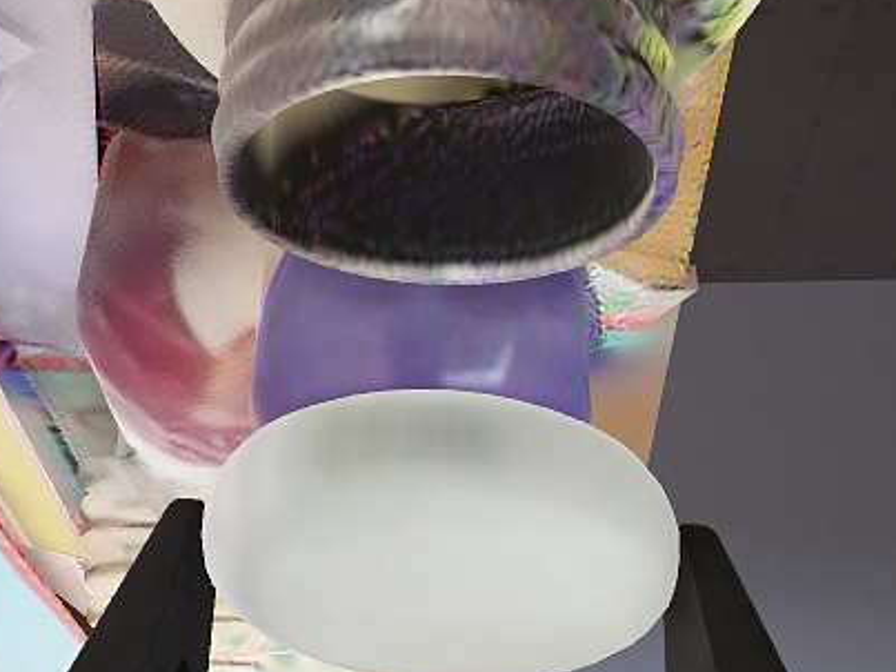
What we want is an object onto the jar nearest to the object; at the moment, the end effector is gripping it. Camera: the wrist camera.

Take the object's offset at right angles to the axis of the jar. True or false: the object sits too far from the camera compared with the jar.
True
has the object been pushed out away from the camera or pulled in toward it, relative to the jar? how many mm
pushed out away from the camera, 23.4 mm
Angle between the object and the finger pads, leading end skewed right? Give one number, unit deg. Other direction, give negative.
0
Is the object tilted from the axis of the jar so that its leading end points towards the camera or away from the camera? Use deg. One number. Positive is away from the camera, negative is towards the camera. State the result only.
+12
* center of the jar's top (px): [444, 192]
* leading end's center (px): [439, 485]
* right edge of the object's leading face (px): [647, 495]
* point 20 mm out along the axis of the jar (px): [440, 375]
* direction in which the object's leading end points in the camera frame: [0.08, -0.76, 0.64]
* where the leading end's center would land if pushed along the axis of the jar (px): [443, 283]
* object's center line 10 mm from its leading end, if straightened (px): [437, 577]
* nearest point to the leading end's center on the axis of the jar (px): [439, 422]
